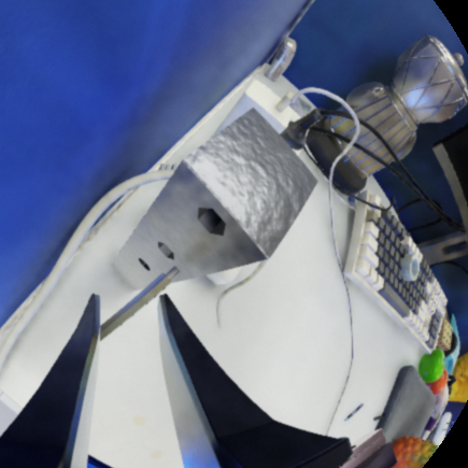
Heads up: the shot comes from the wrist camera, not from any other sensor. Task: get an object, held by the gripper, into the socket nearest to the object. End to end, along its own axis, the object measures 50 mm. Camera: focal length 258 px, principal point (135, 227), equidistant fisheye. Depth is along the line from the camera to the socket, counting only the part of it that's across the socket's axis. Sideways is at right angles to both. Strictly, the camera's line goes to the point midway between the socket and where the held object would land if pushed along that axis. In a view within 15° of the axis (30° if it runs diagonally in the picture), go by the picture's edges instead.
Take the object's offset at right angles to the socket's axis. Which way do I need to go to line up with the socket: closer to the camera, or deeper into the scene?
Deeper into the scene.

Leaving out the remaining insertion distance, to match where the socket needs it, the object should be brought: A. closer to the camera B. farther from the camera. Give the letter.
B

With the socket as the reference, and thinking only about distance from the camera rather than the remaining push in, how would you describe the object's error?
Closer to the camera than the target

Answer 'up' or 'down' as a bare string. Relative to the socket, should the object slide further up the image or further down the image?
up

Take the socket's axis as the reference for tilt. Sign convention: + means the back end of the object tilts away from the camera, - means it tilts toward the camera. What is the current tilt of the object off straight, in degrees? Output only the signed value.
+18

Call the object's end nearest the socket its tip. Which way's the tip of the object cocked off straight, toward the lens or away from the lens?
Toward
